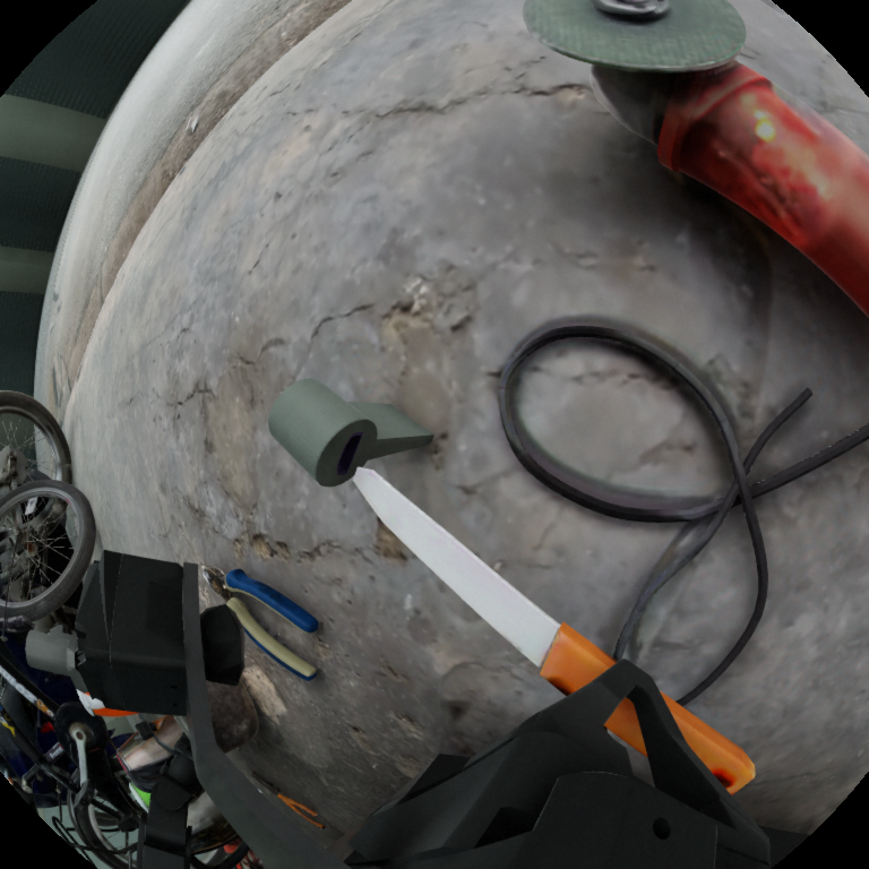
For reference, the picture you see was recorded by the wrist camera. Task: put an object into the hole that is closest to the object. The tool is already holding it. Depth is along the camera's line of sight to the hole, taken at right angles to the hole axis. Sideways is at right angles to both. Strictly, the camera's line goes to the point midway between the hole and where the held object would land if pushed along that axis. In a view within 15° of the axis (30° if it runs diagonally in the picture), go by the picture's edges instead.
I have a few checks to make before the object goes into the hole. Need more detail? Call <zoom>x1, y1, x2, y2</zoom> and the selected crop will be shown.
<zoom>290, 410, 430, 550</zoom>
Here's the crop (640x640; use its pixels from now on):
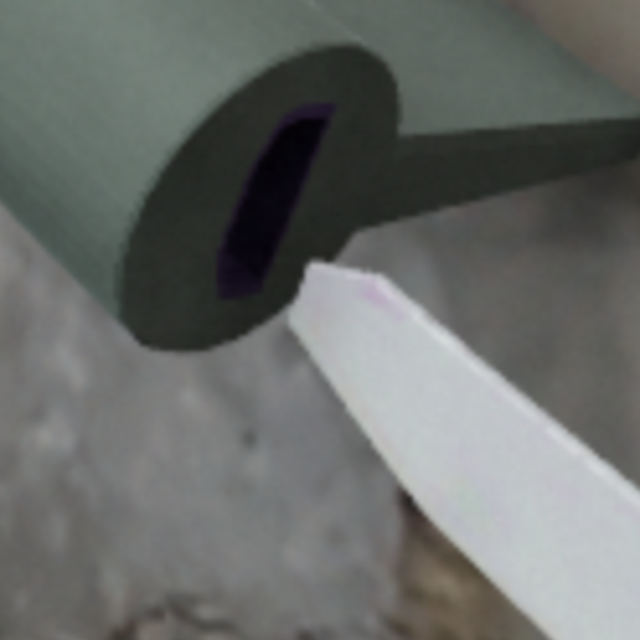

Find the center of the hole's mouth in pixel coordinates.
(267, 205)

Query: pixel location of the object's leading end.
(301, 289)

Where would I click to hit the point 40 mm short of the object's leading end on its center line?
(596, 570)

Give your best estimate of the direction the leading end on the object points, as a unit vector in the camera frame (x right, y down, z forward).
[-0.70, -0.53, 0.48]

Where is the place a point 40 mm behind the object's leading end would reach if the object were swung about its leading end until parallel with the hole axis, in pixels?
(623, 561)

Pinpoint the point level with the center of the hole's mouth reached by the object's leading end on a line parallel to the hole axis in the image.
(241, 236)

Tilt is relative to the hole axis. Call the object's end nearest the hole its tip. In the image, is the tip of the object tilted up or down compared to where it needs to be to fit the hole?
up

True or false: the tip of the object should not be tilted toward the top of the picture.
True

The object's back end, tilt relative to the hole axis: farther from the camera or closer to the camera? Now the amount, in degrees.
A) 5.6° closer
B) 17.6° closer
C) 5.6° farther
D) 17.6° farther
A

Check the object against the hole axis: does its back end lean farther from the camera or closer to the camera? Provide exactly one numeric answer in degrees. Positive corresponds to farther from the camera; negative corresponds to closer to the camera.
-5.6
